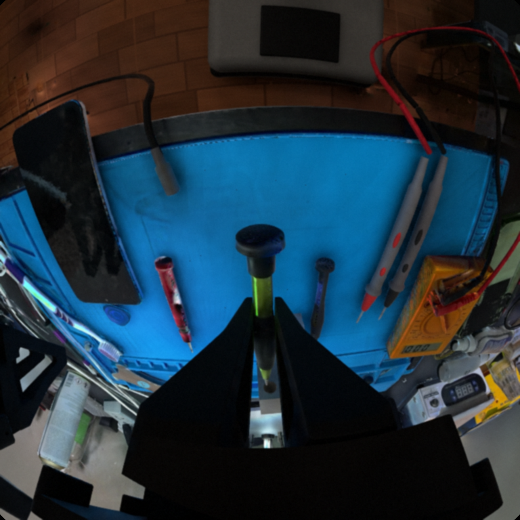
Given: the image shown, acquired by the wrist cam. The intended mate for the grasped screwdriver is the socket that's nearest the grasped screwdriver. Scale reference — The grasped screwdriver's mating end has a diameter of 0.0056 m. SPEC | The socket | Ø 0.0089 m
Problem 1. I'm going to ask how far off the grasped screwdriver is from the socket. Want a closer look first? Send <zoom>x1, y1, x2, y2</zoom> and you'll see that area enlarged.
<zoom>230, 320, 330, 420</zoom>
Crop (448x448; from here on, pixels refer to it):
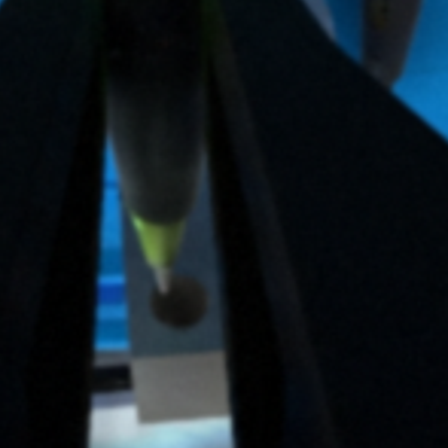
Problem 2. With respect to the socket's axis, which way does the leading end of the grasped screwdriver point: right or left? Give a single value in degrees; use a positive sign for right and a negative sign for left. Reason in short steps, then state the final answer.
Leading end at [164, 290]
50 mm back along its center line: [154, 91]
If it were straight, that would be at [153, 96]
The difference has a component of 1.5 px right
At about 9.03 px/mm, that's 1.5 / 9.03 = 0.2 mm
Its back end leans asin(0.2 / 50) = 0° that way
Final answer: 0
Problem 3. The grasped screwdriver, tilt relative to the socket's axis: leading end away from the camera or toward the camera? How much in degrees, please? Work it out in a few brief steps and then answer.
Leading end at [164, 290]
50 mm back along its center line: [154, 91]
If it were straight, that would be at [153, 96]
The difference has a component of 5.6 px away from the camera
At about 7.2 px/mm, that's 5.6 / 7.2 = 0.8 mm
Its back end leans asin(0.8 / 50) = 1° that way, so its leading end points toward the camera
Final answer: Toward, 1°
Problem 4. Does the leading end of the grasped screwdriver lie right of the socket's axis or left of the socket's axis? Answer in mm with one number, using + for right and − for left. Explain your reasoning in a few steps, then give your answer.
Leading end at [164, 290], socket at [179, 301]
Gap along the axis ≈ 3.2 mm
Pushed straight in, it lands at [165, 299]
Its miss has a component of 14.0 px left
Scale that way ≈ 6.81 px/mm
Offset = 14.0 / 6.81 = 2.1 mm
Final answer: -2.1
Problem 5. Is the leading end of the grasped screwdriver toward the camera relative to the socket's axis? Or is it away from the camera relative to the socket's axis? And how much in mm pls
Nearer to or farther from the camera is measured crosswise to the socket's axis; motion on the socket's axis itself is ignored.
Away, 0.5 mm
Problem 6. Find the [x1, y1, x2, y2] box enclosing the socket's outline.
[149, 275, 209, 328]
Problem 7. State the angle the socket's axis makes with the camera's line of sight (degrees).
25°
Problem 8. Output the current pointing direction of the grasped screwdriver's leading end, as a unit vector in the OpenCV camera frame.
[0.04, 0.82, 0.57]
